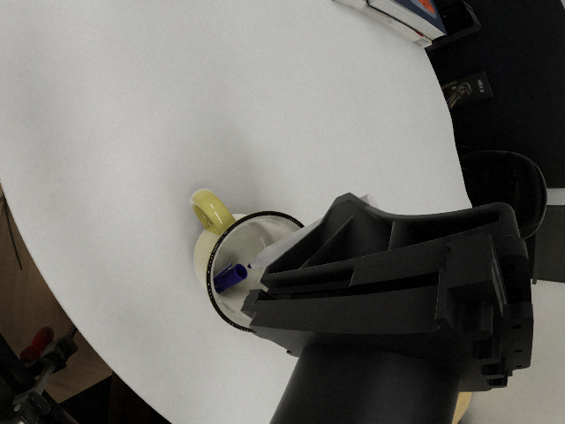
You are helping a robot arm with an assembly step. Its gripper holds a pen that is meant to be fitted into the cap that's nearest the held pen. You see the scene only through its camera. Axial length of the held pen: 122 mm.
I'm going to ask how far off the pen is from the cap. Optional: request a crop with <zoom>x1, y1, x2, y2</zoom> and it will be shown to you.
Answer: <zoom>190, 220, 290, 320</zoom>
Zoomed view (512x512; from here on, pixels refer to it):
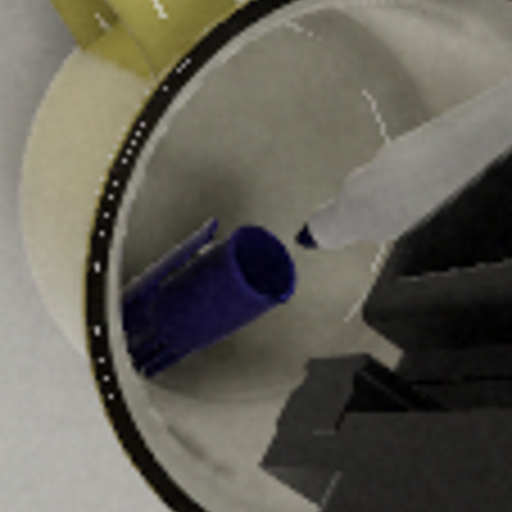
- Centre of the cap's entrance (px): [263, 263]
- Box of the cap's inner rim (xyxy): [234, 229, 292, 297]
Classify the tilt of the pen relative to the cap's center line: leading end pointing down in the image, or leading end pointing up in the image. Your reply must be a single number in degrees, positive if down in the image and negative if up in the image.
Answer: -5.2
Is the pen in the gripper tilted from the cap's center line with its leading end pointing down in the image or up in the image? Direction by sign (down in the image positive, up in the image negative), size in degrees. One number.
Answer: -5.2
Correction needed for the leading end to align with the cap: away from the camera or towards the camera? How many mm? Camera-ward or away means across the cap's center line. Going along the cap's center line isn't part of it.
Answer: Away, 4 mm
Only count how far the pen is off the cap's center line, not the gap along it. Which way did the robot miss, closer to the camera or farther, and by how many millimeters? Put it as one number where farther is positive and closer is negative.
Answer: -4 mm
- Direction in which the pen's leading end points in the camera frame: [-0.69, 0.44, 0.58]
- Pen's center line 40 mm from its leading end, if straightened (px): [467, 128]
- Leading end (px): [298, 242]
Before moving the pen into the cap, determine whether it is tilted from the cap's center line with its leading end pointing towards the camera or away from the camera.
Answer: Away
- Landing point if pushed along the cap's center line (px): [250, 273]
